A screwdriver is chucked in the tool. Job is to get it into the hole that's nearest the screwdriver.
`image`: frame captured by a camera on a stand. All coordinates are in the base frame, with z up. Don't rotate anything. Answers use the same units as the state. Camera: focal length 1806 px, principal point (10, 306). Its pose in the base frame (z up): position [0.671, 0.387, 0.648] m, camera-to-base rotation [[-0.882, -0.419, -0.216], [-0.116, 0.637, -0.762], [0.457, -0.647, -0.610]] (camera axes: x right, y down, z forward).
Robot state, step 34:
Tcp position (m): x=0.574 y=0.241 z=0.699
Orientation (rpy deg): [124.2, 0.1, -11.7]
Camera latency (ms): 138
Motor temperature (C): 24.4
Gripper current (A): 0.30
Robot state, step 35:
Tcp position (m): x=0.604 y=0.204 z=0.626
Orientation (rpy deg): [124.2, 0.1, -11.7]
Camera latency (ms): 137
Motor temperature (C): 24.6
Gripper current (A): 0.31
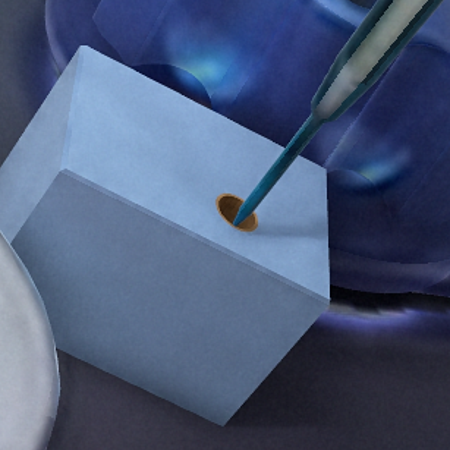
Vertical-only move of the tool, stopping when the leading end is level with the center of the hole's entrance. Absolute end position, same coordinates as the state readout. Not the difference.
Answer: x=0.604 y=0.204 z=0.625
